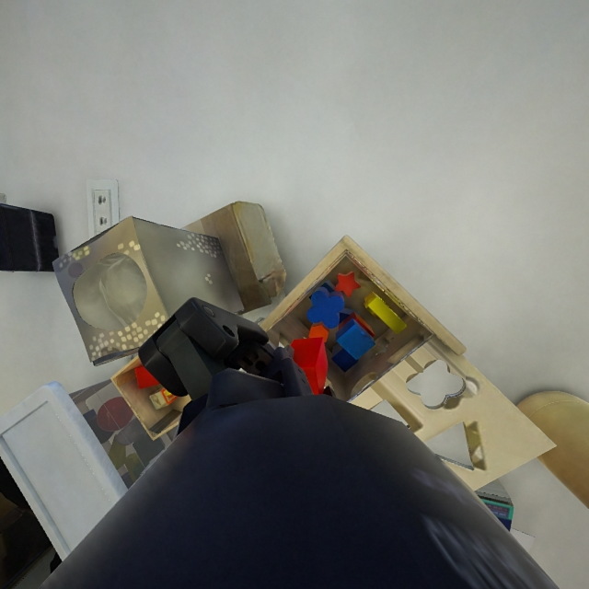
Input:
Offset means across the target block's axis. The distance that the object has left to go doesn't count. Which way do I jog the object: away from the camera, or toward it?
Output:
away

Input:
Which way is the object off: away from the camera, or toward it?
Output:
toward
